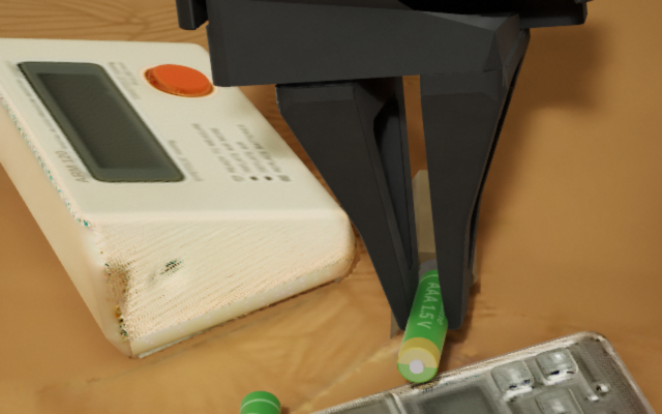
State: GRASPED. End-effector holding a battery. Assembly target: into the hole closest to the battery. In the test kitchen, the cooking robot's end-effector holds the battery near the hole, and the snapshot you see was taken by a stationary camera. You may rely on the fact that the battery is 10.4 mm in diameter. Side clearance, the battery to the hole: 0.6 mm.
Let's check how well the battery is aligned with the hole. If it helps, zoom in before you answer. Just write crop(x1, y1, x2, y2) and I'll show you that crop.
crop(320, 180, 530, 390)
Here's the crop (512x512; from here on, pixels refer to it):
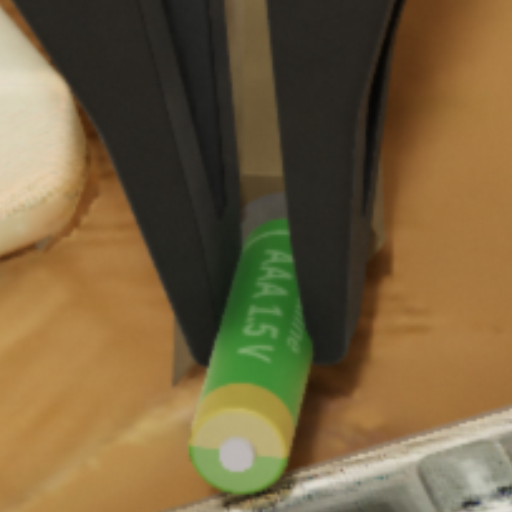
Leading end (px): (288, 257)
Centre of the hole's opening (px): (288, 242)
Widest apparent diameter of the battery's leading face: 94 px
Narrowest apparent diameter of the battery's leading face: 82 px
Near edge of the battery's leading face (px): (288, 215)
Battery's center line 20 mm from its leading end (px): (265, 343)
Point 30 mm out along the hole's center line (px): (290, 411)
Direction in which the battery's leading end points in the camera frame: [0.17, -0.42, 0.89]
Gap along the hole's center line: 7.6 mm
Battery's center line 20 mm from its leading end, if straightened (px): (289, 371)
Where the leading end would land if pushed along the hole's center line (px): (287, 216)
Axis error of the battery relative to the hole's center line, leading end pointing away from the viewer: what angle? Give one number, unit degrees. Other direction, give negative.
10
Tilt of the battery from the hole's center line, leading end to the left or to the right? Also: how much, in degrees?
Right, 7°
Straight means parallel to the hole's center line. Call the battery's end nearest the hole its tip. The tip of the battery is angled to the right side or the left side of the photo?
It is angled to the right side.
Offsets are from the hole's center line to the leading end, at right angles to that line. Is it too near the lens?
Yes
